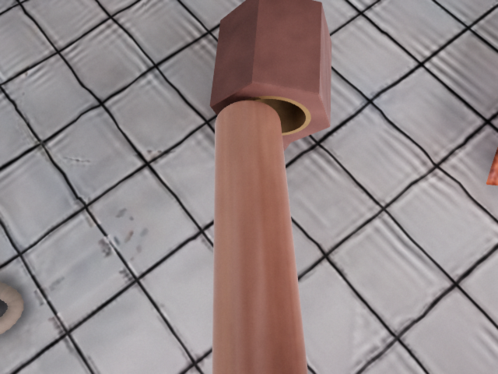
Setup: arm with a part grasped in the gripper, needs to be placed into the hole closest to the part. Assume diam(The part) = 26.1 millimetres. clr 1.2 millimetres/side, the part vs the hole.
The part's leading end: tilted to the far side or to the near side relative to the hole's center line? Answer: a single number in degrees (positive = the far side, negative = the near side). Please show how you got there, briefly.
If it were straight, the part would be seen about 61° from end-on
It's seen about 45° from end-on
Its rear end leans 61 - 45 = 16° to the near side, so its leading end points to the far side
So: +16
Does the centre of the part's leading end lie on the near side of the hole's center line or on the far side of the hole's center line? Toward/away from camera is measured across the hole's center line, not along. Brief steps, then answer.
Leading end at (247, 123), hole at (271, 117)
Gap along the axis ≈ 6.2 mm
Pushed straight in, it lands at (248, 109)
Its miss has a component of 6.2 px to the near side
Scale that way ≈ 1.24 px/mm
Offset = 6.2 / 1.24 = 5.0 mm
So: Near side
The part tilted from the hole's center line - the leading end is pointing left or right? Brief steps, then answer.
Leading end at (247, 123)
50 mm back along its center line: (252, 230)
If it were straight, that would be at (236, 245)
The difference has a component of 15.4 px right
At about 2.88 px/mm, that's 15.4 / 2.88 = 5.3 mm
Its rear end leans asin(5.3 / 50) = 6° that way, so its leading end points left
So: Left
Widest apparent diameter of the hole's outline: 69 px
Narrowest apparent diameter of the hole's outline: 34 px
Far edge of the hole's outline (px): (269, 133)
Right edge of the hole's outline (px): (305, 120)
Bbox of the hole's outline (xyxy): [237, 98, 305, 133]
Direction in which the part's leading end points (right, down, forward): [-0.04, -0.80, 0.60]
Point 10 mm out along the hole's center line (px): (269, 139)
